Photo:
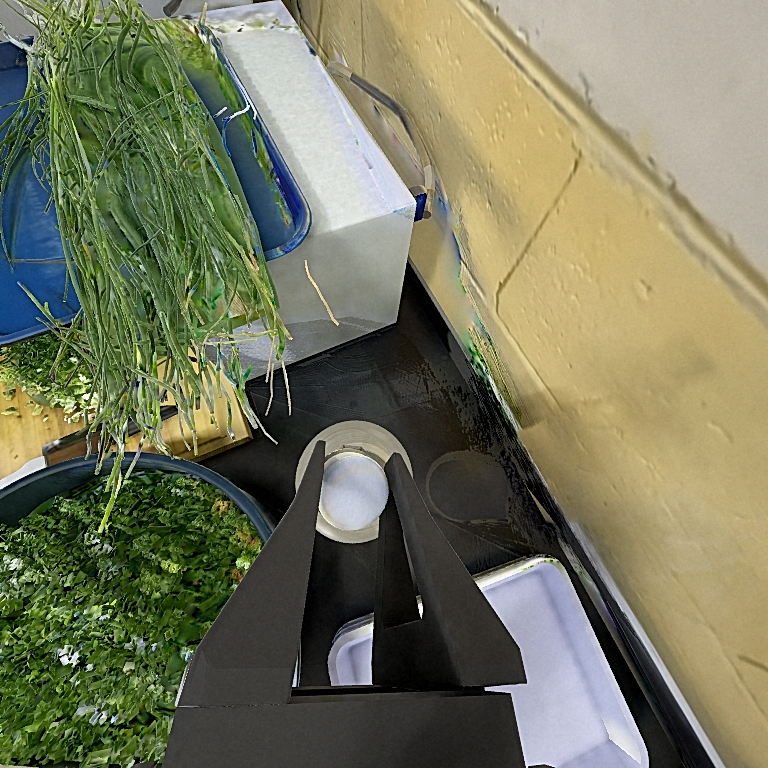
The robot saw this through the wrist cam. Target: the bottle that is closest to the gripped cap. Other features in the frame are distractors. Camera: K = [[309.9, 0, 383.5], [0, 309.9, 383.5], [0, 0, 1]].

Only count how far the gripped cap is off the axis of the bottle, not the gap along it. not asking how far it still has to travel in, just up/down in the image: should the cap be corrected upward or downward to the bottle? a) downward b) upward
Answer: b
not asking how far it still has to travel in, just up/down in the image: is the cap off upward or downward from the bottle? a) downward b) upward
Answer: a
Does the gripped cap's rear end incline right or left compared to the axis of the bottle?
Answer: right
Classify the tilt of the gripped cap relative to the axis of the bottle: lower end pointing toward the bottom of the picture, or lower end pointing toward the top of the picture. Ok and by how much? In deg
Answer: 11° up
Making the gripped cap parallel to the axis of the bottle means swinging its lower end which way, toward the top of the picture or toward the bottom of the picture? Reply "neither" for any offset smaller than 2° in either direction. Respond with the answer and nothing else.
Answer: down
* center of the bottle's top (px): x=349, y=468
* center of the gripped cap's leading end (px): x=347, y=484
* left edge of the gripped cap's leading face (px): x=310, y=486
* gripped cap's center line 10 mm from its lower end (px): x=350, y=488
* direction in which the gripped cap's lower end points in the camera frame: [-0.27, 0.14, 0.95]
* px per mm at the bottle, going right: 1.9
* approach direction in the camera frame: [-0.06, 0.34, 0.94]
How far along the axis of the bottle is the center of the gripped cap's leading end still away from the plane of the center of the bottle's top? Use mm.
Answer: Can't tell exactly when looking along the axis: roughly 5 to 23 mm. A look from the side would help.
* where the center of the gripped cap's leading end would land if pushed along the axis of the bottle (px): x=349, y=485
